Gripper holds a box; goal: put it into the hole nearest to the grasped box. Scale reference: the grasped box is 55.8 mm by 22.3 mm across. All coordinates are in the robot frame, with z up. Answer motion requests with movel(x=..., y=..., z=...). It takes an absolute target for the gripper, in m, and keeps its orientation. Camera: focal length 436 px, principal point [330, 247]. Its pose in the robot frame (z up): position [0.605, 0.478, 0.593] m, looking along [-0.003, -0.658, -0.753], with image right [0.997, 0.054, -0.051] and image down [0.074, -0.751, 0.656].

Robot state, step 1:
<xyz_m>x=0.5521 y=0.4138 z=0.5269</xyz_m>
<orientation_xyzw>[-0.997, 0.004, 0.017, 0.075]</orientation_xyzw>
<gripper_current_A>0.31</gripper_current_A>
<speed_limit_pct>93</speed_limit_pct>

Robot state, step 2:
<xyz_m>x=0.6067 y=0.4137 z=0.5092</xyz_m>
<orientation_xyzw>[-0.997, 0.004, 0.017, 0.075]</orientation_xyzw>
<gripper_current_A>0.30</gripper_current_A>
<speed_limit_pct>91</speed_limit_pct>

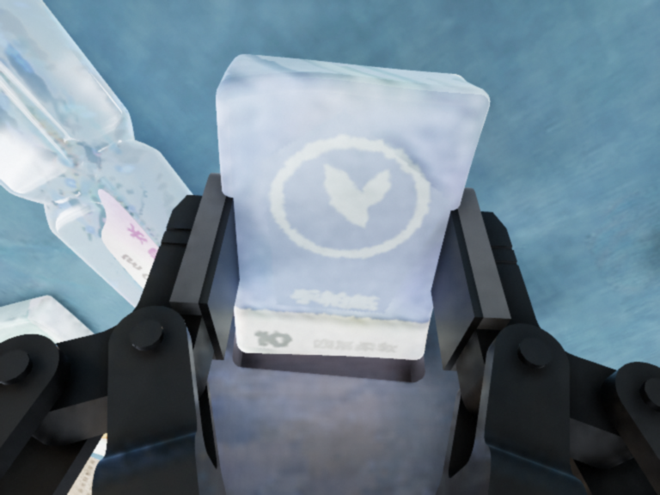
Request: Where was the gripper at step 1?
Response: x=0.5521 y=0.4138 z=0.5269

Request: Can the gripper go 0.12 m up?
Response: movel(x=0.6067, y=0.4137, z=0.6292)
